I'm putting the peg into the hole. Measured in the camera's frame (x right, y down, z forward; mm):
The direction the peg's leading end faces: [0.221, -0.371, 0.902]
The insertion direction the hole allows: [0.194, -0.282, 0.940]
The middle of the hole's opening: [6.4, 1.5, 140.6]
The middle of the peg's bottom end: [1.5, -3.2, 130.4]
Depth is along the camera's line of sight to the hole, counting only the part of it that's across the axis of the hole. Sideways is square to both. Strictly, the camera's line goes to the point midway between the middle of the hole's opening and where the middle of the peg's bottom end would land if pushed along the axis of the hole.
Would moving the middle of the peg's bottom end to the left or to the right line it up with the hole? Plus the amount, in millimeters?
6 mm right

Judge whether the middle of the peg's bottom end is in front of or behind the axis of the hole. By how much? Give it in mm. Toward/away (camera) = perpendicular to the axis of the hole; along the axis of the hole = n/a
5 mm in front

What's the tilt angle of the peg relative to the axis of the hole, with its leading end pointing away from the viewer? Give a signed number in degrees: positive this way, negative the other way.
-6
